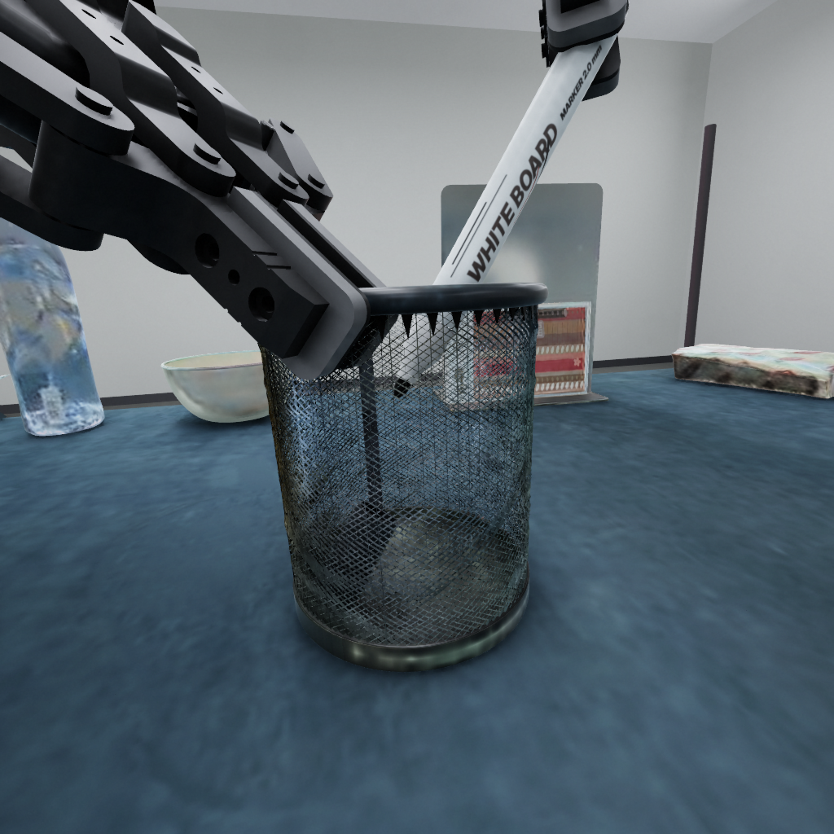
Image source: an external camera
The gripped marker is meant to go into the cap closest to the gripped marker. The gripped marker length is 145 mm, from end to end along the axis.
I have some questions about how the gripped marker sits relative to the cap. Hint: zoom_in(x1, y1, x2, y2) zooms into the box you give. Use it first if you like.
zoom_in(180, 280, 470, 570)
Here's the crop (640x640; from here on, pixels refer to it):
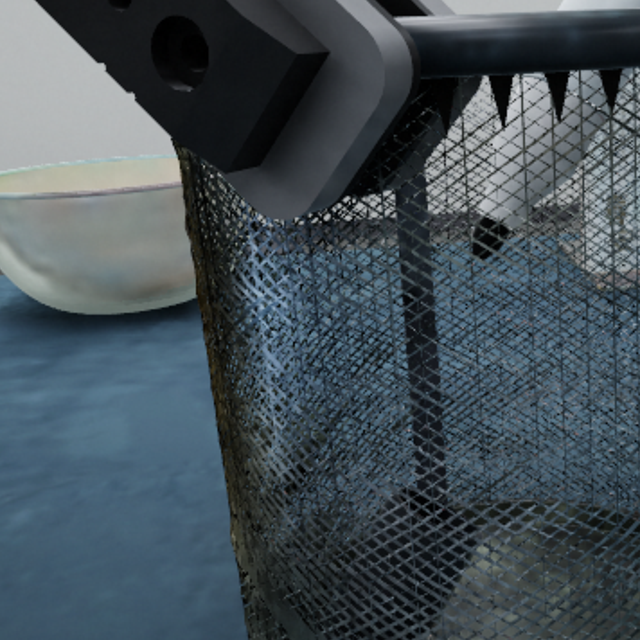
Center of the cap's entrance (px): (438, 512)
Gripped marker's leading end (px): (476, 259)
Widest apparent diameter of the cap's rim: 90 px
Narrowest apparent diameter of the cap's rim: 22 px
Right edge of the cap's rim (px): (478, 534)
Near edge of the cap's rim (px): (434, 523)
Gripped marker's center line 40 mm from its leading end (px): (608, 16)
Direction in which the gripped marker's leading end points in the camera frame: [-0.48, 0.88, -0.02]
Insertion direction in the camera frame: [-0.47, 0.88, 0.01]
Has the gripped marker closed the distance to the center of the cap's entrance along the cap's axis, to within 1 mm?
No
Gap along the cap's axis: 34.2 mm
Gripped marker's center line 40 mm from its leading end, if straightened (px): (608, 14)
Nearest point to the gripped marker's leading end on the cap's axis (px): (552, 300)
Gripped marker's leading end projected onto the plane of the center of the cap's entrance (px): (364, 468)
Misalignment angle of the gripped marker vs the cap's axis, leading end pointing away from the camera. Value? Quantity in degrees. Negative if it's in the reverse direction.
-2
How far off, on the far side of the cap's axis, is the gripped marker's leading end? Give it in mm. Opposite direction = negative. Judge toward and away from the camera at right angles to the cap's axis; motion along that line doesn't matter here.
+2.4
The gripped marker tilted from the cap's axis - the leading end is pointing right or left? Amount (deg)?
0°
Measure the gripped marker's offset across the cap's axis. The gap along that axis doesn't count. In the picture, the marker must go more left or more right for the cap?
More right
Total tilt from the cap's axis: 2°
